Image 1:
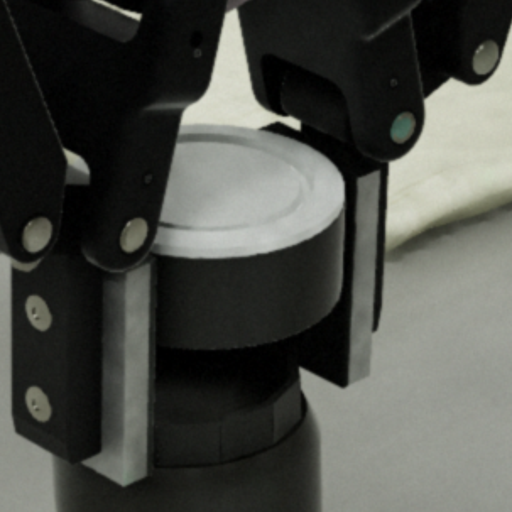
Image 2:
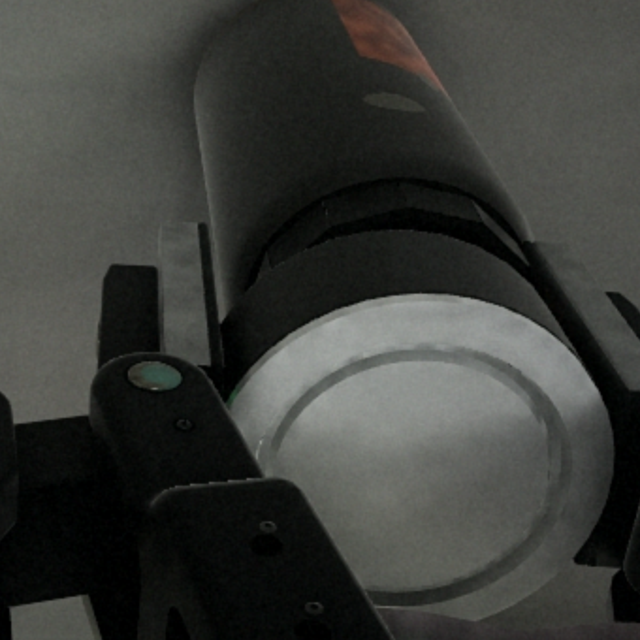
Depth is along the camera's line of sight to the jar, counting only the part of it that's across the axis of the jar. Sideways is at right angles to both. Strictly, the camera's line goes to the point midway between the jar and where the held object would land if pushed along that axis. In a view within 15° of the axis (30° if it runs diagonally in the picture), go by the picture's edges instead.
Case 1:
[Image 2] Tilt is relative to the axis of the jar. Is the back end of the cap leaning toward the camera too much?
Yes
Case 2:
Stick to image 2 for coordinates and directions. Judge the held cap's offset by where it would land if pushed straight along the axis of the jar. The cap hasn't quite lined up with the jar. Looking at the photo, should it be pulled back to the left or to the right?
It should be pulled back to the right.
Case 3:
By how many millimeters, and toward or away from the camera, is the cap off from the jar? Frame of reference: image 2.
2.1 mm toward the camera.
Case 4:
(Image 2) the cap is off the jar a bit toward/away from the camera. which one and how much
toward, 2.1 mm
